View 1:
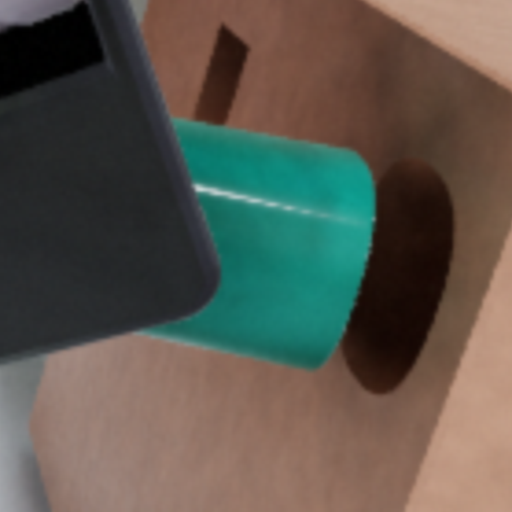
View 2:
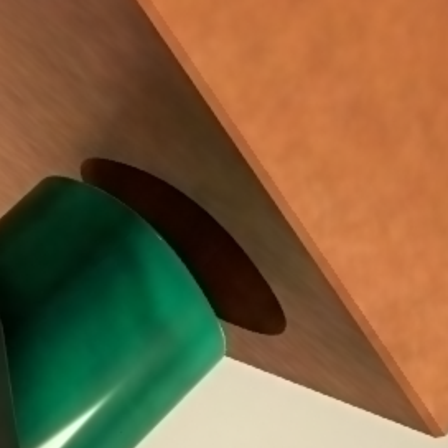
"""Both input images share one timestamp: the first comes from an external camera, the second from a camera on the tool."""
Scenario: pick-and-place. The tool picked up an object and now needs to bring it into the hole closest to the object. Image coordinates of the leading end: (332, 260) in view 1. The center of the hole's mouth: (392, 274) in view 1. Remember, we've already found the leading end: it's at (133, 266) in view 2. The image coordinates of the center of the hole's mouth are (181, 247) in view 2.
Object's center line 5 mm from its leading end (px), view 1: (268, 247)
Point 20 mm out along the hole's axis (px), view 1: (138, 225)
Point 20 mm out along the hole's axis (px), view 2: (13, 439)
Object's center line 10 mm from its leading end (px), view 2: (42, 354)
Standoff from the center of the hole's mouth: 3.9 mm
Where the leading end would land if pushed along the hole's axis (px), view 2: (166, 229)
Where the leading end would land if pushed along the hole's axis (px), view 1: (383, 270)

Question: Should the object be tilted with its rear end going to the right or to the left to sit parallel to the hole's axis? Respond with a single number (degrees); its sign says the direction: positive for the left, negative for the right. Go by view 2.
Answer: -4

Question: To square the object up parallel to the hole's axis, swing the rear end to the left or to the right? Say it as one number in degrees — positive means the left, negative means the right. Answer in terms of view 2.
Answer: -4

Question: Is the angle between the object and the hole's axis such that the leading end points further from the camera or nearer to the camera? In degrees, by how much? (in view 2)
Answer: Further, 2°

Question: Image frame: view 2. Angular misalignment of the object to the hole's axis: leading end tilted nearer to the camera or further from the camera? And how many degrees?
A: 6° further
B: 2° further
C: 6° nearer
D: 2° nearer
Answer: B

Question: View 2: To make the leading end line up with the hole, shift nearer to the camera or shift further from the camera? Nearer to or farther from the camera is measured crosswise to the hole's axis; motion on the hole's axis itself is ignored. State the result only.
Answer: Further

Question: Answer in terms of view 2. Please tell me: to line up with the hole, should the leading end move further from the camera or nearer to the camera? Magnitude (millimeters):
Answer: Further, 0.8 mm

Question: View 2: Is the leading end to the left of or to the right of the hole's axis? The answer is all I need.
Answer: Left

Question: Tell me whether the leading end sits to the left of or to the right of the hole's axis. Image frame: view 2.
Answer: Left
